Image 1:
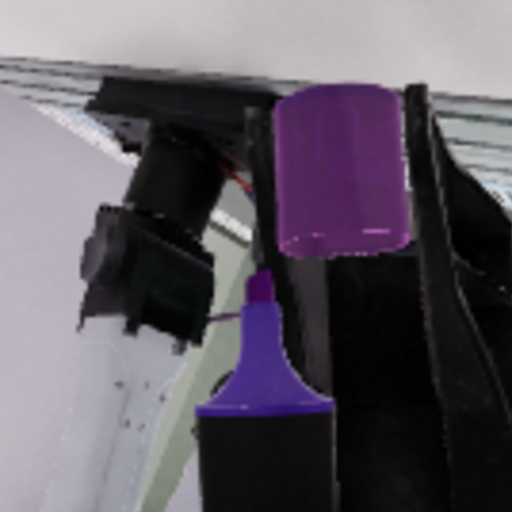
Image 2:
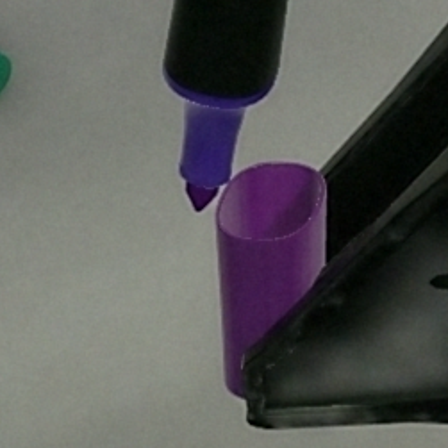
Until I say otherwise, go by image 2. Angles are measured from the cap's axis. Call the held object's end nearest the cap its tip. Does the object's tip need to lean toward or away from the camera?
It needs to lean toward the camera.
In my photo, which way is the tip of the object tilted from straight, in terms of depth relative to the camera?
Away from the camera
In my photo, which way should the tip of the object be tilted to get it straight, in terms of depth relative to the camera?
Toward the camera
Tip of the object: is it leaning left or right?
Left.
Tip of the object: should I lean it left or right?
Right.
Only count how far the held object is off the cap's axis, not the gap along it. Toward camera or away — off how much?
15.1 mm toward the camera.
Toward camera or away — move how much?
15.1 mm away from the camera.
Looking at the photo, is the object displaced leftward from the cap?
Yes
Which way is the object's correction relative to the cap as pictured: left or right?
Right
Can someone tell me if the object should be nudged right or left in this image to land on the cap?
It should be nudged right.
